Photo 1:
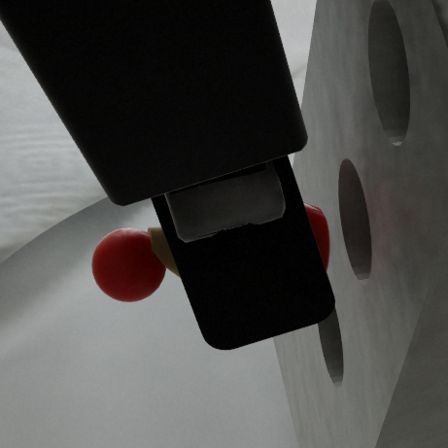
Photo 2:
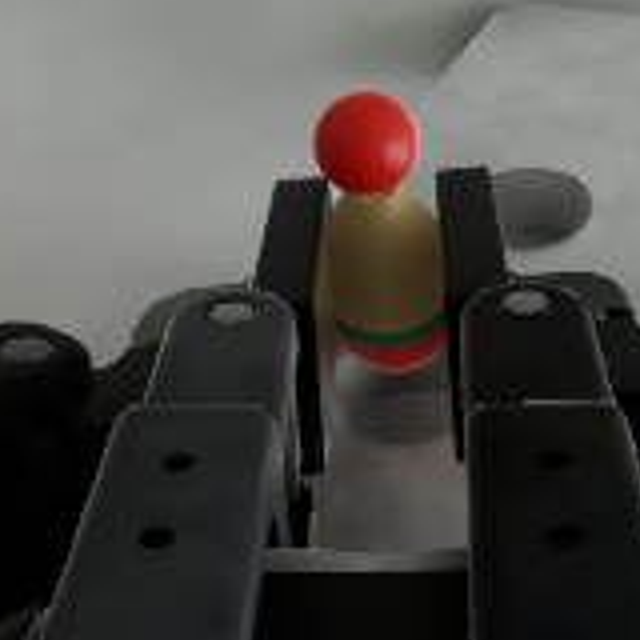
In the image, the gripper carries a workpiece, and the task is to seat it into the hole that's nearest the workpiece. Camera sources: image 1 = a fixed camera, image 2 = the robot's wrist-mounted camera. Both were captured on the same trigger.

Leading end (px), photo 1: (321, 245)
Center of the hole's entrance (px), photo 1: (354, 221)
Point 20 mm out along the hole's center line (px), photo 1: (235, 239)
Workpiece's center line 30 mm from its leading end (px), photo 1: (142, 246)
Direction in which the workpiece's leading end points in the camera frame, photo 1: [0.98, -0.01, 0.19]
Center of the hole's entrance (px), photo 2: (406, 385)
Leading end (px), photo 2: (397, 337)
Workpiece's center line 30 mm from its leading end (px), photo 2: (370, 175)
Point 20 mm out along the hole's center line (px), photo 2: (386, 271)
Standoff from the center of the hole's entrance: 6 mm
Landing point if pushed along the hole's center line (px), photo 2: (402, 368)
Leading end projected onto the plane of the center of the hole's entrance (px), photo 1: (355, 240)
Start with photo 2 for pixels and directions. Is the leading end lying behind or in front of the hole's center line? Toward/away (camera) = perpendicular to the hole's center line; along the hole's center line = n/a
Behind
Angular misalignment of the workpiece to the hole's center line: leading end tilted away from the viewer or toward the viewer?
Away
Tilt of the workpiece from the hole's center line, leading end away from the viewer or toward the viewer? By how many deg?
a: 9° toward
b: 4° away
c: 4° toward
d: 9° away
d
